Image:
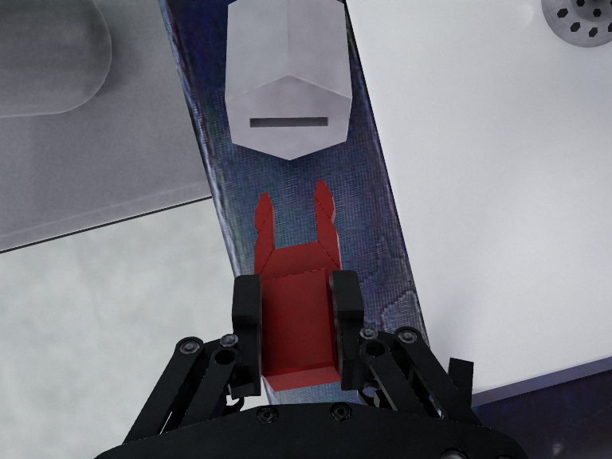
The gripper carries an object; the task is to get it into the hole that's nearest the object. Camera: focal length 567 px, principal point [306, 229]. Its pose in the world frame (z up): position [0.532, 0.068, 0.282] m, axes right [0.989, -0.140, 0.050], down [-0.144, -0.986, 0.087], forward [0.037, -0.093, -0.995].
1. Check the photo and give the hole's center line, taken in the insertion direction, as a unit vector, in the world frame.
[0.11, 0.84, -0.53]

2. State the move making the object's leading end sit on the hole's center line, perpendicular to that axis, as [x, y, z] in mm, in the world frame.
[-0.9, 0.2, 0.2]

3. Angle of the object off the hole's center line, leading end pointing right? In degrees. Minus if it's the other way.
-1

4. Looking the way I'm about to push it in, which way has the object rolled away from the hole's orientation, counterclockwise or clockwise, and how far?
Counterclockwise, 15°.

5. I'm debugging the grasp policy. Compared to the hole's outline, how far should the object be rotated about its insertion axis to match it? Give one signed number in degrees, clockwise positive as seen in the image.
15°

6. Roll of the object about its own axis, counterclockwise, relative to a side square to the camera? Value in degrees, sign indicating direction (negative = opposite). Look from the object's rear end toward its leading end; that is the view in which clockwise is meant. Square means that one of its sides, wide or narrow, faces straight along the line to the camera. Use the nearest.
13

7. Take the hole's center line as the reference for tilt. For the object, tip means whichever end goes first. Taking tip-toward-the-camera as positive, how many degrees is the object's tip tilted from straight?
-14 degrees

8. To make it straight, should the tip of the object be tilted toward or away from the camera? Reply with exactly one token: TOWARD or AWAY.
TOWARD

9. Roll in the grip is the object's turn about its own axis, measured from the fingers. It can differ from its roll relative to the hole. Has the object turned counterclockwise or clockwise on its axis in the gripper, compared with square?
Counterclockwise
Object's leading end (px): [293, 189]
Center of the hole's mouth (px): [289, 122]
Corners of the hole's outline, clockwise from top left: [249, 118], [328, 117], [328, 126], [250, 127]
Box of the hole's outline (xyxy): [249, 117, 328, 127]
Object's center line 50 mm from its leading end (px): [299, 302]
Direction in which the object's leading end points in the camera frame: [-0.05, -0.76, 0.65]
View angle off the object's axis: 45°
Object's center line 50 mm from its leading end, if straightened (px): [297, 319]
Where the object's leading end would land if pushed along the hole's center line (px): [291, 122]
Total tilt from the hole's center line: 14°
